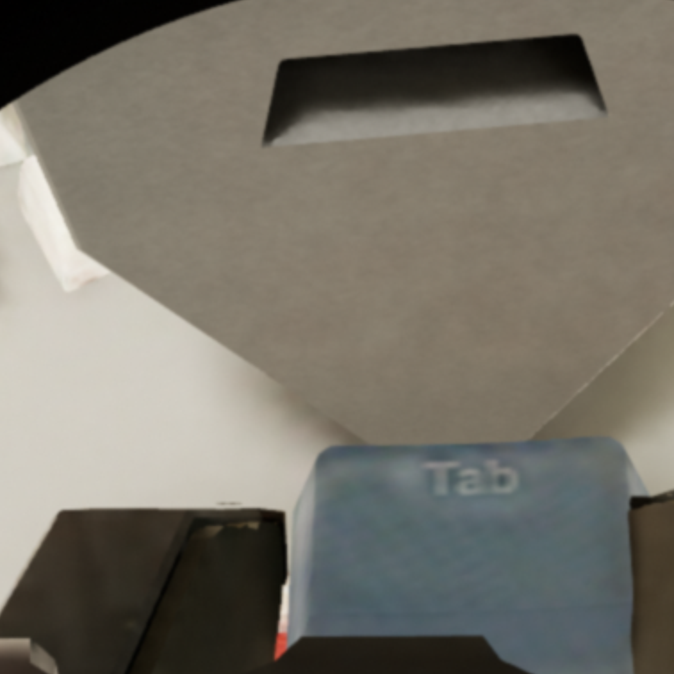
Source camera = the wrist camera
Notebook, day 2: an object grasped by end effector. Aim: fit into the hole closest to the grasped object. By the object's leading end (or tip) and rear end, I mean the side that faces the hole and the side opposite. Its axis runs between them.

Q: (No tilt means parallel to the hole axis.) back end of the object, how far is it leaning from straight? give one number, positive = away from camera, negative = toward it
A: -10°

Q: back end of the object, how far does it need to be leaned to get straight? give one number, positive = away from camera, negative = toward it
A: +10°

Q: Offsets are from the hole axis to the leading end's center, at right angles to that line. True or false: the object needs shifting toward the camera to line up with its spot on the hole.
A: True

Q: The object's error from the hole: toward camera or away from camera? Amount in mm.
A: Away from camera, 2.2 mm.

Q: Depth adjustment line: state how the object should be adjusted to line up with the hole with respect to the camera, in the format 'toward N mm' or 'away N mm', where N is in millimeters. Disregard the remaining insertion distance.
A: toward 2.2 mm

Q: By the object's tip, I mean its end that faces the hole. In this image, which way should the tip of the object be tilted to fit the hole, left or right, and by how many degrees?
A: Left, 3 degrees

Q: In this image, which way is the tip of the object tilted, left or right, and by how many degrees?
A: Right, 3 degrees

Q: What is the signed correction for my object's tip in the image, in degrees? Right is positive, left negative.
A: -3°
